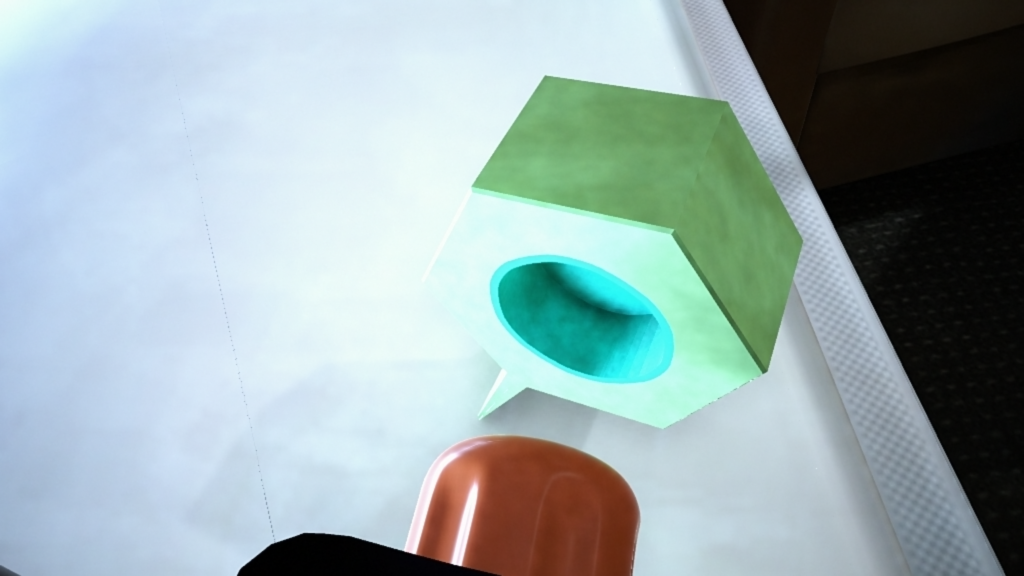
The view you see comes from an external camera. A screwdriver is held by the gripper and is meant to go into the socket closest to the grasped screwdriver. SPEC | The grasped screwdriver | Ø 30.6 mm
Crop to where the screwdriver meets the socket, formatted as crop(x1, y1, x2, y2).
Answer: crop(330, 26, 880, 576)
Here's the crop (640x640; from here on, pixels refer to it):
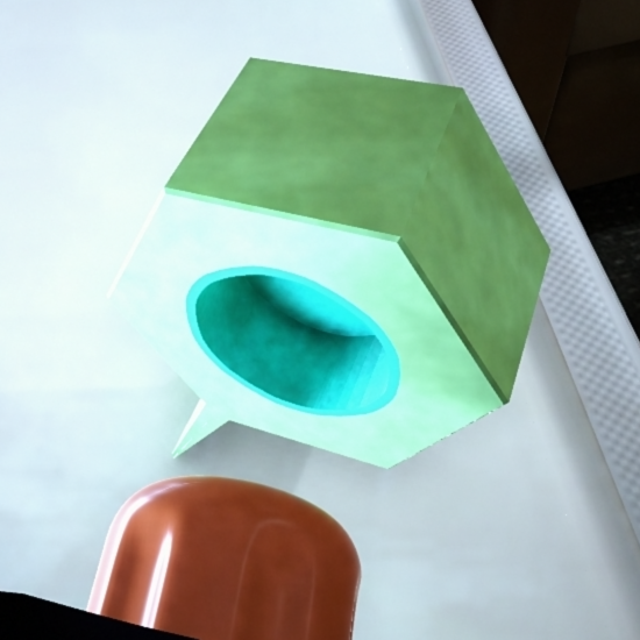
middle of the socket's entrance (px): x=289, y=346
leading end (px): x=241, y=517
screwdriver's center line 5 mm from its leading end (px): x=234, y=556
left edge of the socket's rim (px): x=195, y=303
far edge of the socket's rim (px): x=268, y=394
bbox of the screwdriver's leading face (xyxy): [134, 466, 352, 559]
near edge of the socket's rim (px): x=314, y=288
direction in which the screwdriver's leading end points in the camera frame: [0.20, -0.80, 0.56]

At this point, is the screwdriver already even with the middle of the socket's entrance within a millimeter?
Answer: no
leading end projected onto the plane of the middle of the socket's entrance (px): x=328, y=322

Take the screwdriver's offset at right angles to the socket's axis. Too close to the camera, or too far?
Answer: Too close.

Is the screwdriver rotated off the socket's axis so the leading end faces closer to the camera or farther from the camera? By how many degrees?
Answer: 0°

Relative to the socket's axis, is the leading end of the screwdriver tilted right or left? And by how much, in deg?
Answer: 13° left
